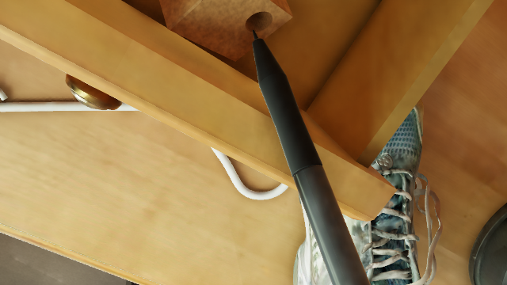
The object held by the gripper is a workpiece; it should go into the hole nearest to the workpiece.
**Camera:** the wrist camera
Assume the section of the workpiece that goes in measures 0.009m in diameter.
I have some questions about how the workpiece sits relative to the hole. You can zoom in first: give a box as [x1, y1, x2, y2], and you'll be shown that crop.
[190, 0, 310, 120]
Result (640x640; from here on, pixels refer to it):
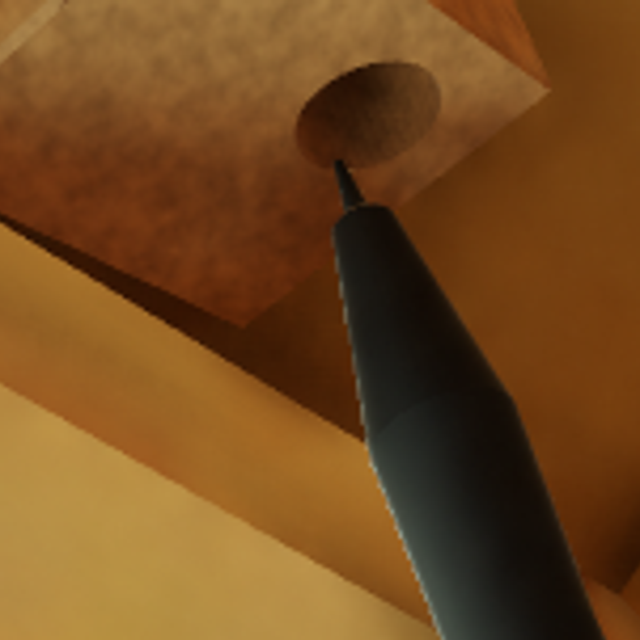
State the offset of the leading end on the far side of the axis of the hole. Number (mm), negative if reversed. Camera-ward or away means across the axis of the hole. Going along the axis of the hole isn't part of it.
-2
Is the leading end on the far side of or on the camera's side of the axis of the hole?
camera's side
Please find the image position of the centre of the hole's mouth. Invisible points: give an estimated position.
(368, 117)
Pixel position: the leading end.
(337, 160)
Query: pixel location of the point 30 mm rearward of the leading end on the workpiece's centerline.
(503, 573)
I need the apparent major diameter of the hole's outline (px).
156 px
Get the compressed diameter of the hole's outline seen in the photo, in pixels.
97 px
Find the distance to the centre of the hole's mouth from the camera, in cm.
14.7 cm
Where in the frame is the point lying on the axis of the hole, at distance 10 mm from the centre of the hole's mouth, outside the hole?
(419, 242)
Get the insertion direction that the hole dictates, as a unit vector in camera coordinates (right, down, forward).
[-0.30, -0.87, 0.39]
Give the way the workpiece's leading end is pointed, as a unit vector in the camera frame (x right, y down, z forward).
[-0.31, -0.87, 0.38]
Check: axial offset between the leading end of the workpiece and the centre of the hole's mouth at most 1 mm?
no
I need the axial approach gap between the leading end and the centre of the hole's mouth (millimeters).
4 mm
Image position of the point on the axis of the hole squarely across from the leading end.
(387, 164)
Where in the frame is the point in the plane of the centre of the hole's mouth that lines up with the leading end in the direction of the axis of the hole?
(318, 113)
